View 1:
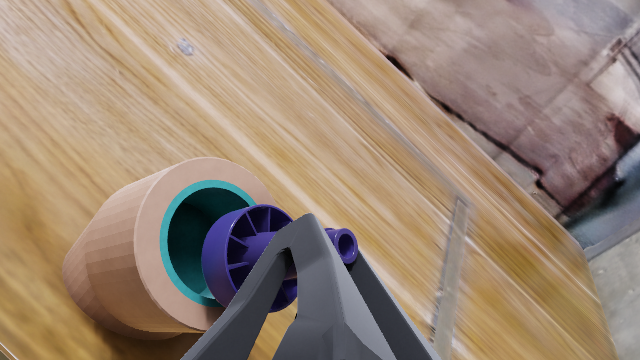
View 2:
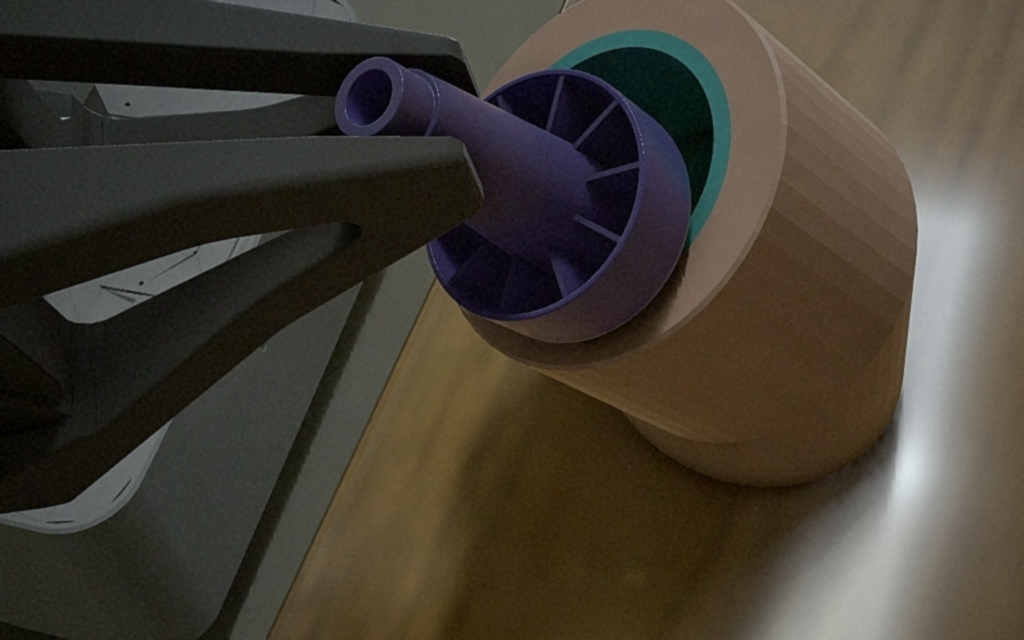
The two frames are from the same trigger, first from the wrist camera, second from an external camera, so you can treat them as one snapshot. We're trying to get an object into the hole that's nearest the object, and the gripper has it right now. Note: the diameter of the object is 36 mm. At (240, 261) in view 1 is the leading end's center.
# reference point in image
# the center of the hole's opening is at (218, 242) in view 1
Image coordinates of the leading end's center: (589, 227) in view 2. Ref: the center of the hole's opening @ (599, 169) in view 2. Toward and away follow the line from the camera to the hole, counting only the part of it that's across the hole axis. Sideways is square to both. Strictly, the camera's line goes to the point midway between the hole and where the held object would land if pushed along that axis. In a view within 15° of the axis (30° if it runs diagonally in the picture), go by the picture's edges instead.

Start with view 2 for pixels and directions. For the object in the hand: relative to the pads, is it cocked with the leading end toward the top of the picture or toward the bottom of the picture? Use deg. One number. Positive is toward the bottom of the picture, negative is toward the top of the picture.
-1
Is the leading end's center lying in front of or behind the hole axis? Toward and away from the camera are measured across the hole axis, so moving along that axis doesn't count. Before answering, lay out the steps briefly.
View 2: leading end at (589, 227), hole at (599, 169)
View 1: leading end at (240, 261), hole at (218, 242)
Let g be the gap along the axis, d the offset away from view 2's camera, and s the offset downward in view 2
s ≈ 7.9 mm
In view 2 it looks -3.4 mm out along the axis: 0.68 g + 0.73 d - 0.02 s = -3.4
In view 1 it looks 6.0 mm out along the axis: 0.54 g - 0.84 d - 0.04 s = 6.0
Solving: g = 2.0 mm, d = -6.3 mm
So: in front
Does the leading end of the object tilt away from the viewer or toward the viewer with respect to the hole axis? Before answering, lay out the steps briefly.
If it were straight, the object would be seen about 42° from end-on
It's seen about 38° from end-on
Its rear end leans 42 - 38 = 4° toward the viewer, so its leading end points away from the viewer
So: away
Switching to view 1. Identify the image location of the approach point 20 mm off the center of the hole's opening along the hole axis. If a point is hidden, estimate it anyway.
(251, 235)
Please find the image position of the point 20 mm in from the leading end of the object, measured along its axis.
(278, 256)
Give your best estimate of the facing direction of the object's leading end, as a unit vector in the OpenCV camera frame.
[-0.72, 0.19, 0.67]
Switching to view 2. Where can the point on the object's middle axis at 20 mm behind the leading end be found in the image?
(510, 181)
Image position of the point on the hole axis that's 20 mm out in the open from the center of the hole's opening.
(515, 115)
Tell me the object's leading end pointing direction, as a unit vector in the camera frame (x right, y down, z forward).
[0.56, 0.27, 0.78]
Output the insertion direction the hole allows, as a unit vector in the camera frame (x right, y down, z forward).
[0.61, 0.30, 0.73]
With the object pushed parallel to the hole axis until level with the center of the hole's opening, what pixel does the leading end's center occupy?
(597, 232)
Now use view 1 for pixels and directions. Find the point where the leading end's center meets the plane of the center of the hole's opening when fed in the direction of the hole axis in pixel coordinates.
(236, 262)
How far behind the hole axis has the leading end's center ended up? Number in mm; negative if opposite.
6.2
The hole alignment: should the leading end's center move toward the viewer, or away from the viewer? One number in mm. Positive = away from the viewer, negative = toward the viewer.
-6.2
